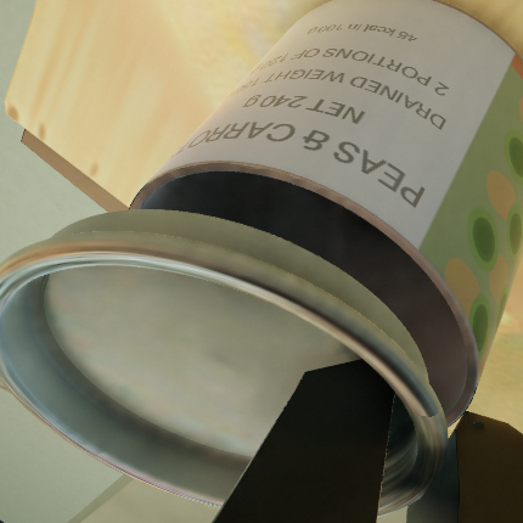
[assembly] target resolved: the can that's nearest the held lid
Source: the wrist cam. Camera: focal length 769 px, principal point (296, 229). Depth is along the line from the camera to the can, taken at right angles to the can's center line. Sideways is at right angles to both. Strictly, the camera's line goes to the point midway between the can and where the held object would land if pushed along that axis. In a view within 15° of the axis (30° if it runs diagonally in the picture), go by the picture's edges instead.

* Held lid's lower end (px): (223, 355)
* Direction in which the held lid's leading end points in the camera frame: [0.25, -0.71, 0.66]
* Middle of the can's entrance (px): (286, 321)
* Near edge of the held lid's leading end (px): (290, 239)
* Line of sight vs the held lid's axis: 60°

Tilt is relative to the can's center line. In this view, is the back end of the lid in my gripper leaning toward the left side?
No

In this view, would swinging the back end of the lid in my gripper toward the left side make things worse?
No
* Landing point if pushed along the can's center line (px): (272, 281)

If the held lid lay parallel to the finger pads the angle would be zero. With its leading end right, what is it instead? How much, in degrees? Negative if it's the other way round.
0

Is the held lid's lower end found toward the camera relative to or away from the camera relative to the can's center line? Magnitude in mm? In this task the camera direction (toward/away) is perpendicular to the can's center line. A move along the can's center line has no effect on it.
Toward, 7.1 mm

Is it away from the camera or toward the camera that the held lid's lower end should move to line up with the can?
Away
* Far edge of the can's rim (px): (237, 395)
